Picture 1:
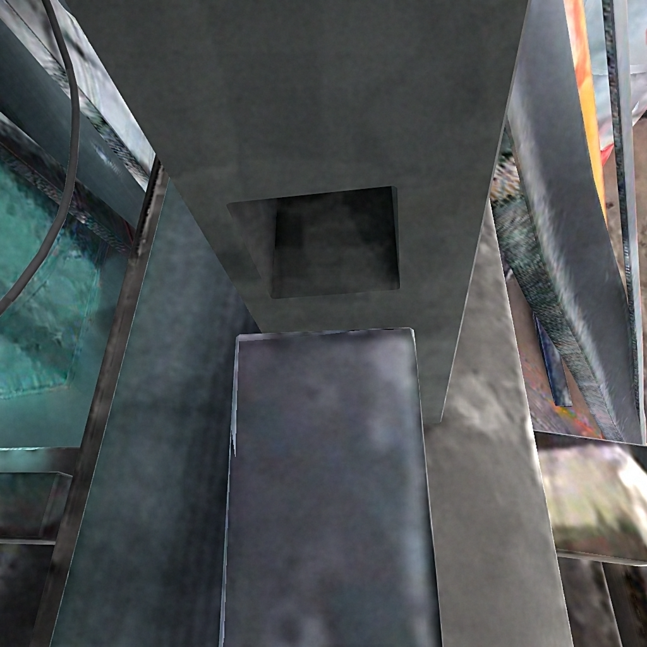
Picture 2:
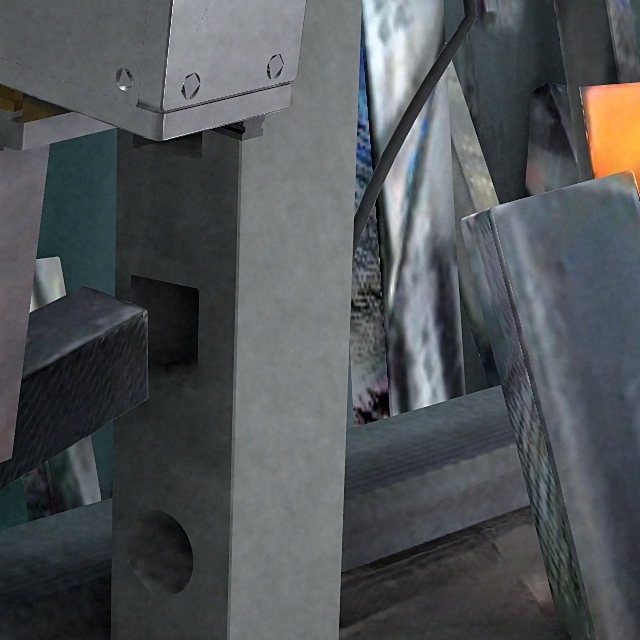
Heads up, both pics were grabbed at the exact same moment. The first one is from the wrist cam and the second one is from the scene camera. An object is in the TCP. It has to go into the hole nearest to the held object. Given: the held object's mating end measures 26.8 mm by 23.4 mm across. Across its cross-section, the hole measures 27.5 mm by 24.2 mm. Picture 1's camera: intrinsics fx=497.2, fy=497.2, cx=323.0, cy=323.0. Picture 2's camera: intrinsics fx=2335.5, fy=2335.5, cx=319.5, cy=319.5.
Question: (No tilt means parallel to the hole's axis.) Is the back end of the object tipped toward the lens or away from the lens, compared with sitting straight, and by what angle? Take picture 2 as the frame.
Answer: Away from the lens, 5.4°

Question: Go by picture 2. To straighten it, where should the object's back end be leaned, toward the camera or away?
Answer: It should be leaned toward the camera.

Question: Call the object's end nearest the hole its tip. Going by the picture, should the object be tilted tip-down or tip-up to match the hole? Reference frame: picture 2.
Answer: tip-down

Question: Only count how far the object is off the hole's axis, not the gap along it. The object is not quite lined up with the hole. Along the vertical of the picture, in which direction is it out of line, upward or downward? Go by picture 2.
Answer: Upward

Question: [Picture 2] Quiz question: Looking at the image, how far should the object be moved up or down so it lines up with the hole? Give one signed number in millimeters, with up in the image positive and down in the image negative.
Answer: -0.7 mm

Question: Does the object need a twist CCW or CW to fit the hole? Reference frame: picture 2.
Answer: It needs a 9.6° twist CCW.
